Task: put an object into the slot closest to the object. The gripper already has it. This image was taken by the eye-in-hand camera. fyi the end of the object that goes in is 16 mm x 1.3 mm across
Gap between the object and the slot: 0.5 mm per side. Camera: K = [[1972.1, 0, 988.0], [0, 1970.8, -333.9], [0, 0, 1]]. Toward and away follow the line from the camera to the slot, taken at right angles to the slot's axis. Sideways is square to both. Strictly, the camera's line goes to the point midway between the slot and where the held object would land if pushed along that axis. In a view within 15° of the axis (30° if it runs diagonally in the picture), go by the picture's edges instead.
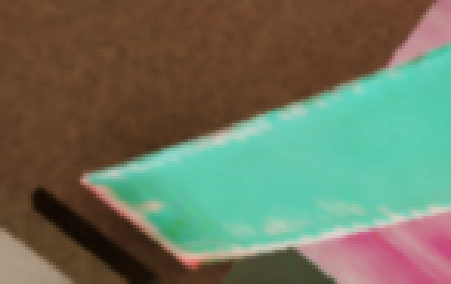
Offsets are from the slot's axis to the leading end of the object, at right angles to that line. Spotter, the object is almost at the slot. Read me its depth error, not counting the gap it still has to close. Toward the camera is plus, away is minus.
-4 mm

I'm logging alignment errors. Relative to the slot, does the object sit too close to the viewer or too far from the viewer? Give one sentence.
It sits too far from the viewer.

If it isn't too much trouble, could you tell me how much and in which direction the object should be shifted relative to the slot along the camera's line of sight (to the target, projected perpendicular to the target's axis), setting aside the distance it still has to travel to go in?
4 mm toward the camera

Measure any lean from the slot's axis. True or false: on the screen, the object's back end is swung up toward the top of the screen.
False

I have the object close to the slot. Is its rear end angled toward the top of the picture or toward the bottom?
Bottom
